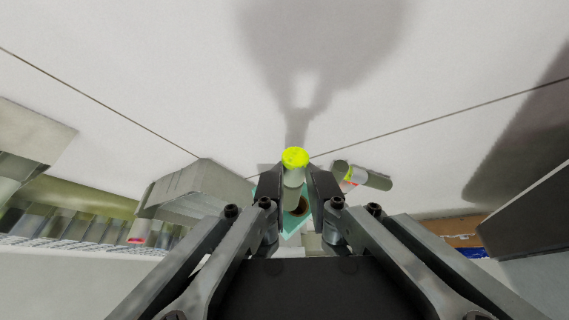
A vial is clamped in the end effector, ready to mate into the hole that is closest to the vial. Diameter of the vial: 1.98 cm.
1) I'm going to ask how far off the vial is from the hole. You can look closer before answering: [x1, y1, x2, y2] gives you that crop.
[250, 140, 350, 240]
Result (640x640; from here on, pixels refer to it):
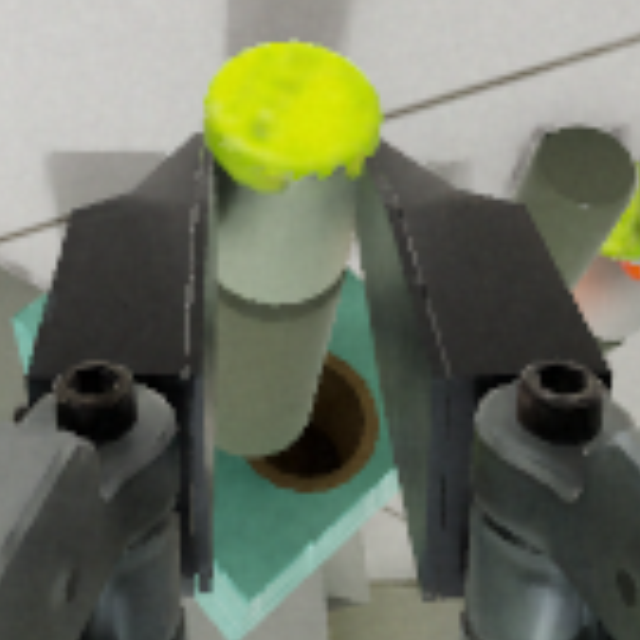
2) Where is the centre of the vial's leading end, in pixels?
(249, 402)
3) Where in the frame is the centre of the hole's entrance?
(304, 417)
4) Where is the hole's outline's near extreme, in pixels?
(289, 475)
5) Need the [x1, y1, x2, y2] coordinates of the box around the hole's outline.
[245, 360, 364, 477]
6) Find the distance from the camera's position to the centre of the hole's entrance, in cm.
20.3 cm
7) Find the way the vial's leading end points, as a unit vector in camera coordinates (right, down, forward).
[-0.04, 0.61, 0.79]
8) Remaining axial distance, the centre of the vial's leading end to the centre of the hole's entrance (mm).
10.2 mm
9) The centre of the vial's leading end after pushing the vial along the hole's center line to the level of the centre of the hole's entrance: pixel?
(244, 423)
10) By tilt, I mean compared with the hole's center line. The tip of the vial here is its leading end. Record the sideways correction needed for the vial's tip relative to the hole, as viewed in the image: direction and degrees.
Left, 2°
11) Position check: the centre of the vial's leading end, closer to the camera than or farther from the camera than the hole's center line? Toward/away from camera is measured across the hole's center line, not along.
closer
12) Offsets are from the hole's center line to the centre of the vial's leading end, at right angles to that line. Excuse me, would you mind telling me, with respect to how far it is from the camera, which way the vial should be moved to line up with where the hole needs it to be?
Farther from the camera
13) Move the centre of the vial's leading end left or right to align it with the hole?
right
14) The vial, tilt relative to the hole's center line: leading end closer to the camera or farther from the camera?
closer
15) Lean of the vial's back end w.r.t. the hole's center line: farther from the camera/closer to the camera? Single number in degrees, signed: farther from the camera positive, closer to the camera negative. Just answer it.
4
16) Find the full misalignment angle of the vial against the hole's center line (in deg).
4 degrees
